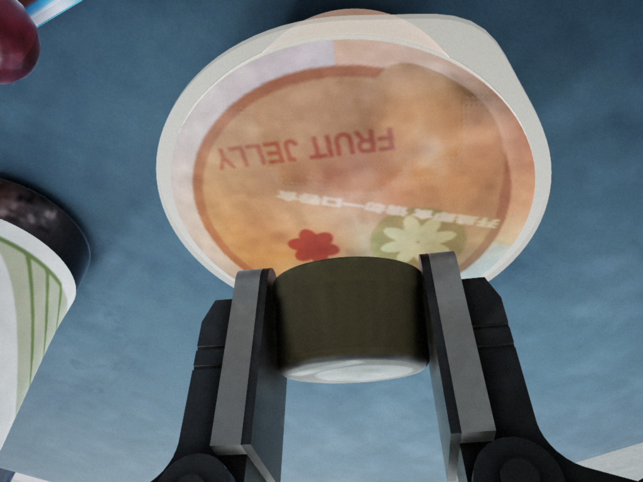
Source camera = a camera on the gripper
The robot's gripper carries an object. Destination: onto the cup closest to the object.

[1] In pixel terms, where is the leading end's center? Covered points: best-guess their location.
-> (347, 283)
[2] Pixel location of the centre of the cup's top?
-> (351, 203)
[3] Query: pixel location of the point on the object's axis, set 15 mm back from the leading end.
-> (352, 356)
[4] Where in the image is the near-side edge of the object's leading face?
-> (351, 255)
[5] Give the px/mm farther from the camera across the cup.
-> 3.1
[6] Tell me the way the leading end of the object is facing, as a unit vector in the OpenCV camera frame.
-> [-0.04, -0.92, 0.40]
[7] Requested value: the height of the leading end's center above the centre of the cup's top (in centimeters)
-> 2.5 cm
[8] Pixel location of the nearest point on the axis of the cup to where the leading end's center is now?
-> (348, 284)
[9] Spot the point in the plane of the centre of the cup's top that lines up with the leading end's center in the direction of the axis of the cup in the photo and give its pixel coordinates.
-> (350, 202)
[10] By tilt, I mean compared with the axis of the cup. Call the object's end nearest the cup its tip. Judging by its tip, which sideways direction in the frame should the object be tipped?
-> Right
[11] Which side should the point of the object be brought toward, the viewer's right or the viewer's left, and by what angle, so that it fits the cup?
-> The viewer's right, 5°
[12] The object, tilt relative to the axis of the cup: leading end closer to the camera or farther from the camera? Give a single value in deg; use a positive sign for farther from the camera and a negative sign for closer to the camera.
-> -20
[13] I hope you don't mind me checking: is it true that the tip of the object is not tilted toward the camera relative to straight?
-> No
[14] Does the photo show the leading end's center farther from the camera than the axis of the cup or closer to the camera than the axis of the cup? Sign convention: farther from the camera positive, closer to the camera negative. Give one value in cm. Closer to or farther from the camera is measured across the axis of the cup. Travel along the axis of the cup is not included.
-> 0.0
